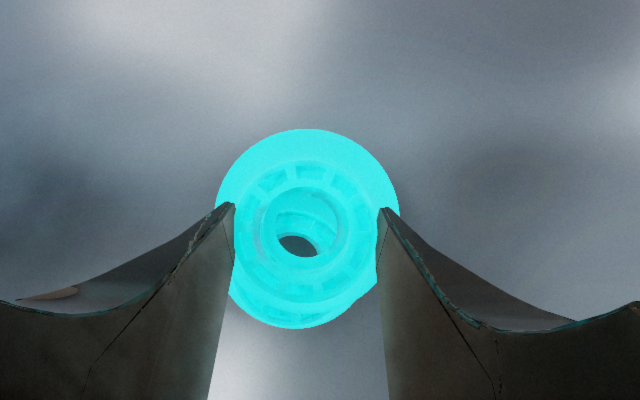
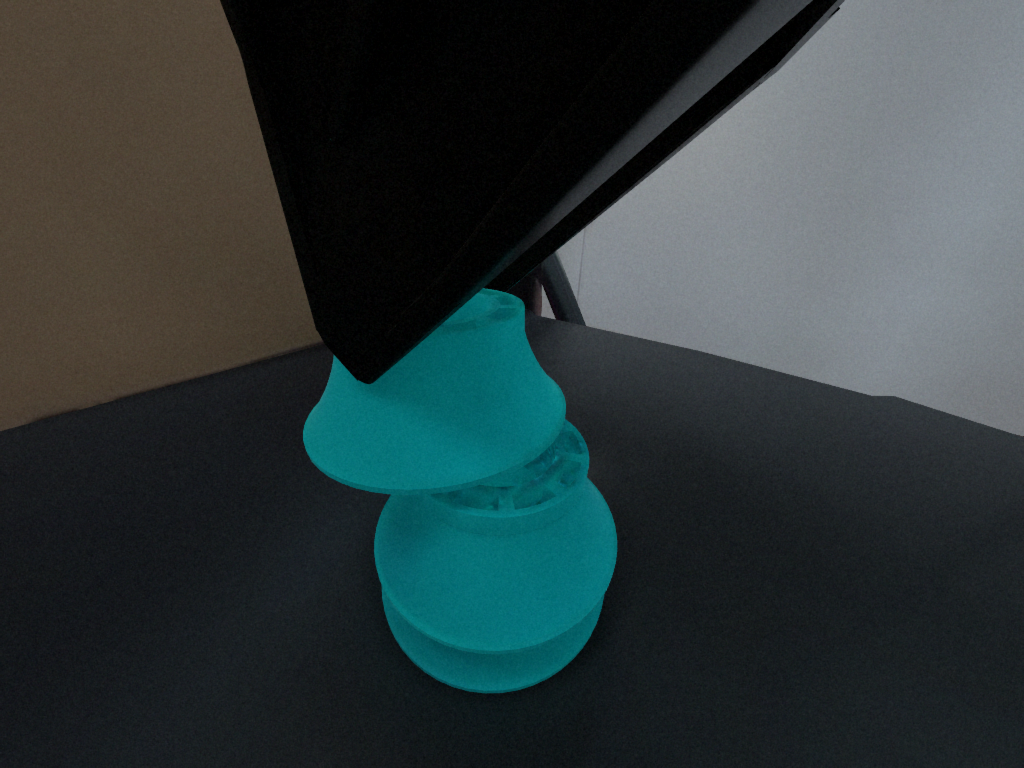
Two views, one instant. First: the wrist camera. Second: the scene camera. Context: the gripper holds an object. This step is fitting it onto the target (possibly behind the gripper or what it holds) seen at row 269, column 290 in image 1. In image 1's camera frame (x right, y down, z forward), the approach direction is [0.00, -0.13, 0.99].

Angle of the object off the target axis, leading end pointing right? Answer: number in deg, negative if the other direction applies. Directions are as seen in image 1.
0
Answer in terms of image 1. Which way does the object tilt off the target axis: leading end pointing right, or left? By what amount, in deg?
0°
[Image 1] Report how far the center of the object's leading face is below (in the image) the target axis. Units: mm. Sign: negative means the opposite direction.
-17.5
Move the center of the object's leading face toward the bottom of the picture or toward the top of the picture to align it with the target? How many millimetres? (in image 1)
17.5 mm down
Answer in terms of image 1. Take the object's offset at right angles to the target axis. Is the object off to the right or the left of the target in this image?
The right
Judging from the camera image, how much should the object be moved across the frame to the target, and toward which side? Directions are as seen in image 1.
5.9 mm toward the left
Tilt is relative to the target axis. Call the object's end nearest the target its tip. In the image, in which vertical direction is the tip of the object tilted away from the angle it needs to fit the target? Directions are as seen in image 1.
Down
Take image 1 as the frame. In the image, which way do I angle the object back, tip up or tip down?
Tip up
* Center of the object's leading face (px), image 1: [306, 222]
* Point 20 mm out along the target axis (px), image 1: [286, 285]
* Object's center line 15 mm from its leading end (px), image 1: [305, 227]
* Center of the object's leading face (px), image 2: [442, 403]
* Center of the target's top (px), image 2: [499, 444]
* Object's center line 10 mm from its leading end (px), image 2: [438, 368]
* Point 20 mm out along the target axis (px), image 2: [501, 368]
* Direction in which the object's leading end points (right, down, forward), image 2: [0.01, 0.89, 0.46]
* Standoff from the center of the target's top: 4.2 mm
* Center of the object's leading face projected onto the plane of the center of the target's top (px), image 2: [443, 417]
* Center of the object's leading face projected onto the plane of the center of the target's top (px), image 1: [307, 220]
